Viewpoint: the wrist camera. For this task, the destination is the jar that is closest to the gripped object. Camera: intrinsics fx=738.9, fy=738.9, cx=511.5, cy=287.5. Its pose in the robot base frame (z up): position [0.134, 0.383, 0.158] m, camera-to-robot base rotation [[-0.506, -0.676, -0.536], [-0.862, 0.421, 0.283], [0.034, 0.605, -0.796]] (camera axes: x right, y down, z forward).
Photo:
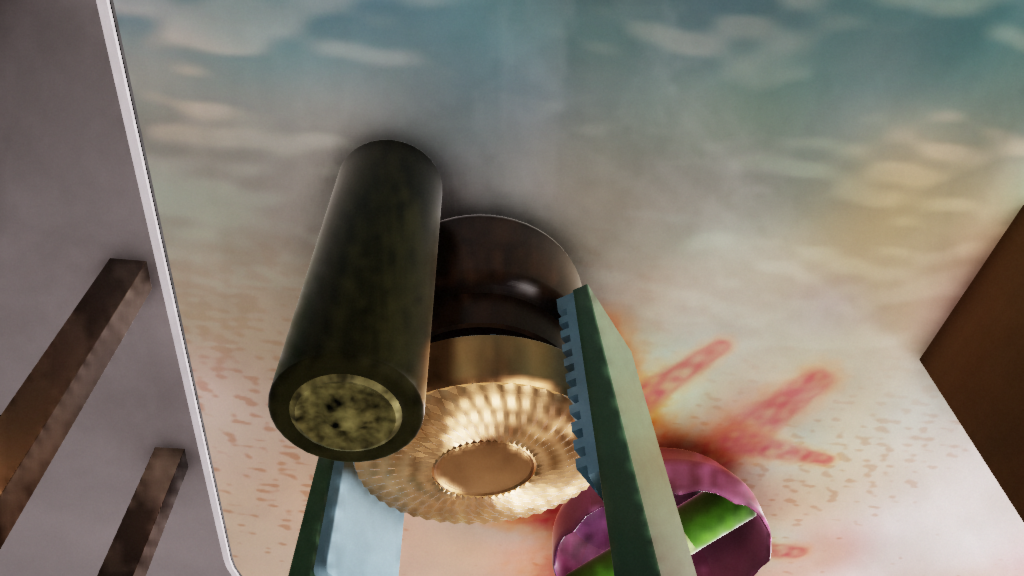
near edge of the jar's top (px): (480, 321)
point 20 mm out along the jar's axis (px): (480, 471)
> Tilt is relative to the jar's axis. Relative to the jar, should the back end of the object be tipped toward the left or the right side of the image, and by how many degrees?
Toward the left side, 2.7 degrees
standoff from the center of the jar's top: 4.7 mm
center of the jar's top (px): (480, 400)
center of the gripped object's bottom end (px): (481, 415)
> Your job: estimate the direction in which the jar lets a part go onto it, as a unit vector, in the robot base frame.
[0.00, 0.00, -1.00]
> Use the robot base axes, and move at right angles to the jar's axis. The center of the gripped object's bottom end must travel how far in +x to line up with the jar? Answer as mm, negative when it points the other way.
-0.1
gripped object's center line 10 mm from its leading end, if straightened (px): (481, 450)
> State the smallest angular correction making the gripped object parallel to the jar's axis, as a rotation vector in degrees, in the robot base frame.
[2, 8, 0]
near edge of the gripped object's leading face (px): (481, 333)
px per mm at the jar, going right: 4.4
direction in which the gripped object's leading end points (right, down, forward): [-0.08, -0.70, 0.71]
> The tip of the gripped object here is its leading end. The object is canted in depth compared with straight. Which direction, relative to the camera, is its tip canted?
Toward the camera
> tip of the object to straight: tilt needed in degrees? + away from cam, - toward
+7.6°
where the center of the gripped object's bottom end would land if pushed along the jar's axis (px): (481, 400)
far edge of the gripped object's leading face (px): (480, 480)
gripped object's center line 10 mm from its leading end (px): (483, 454)
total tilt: 8.1°
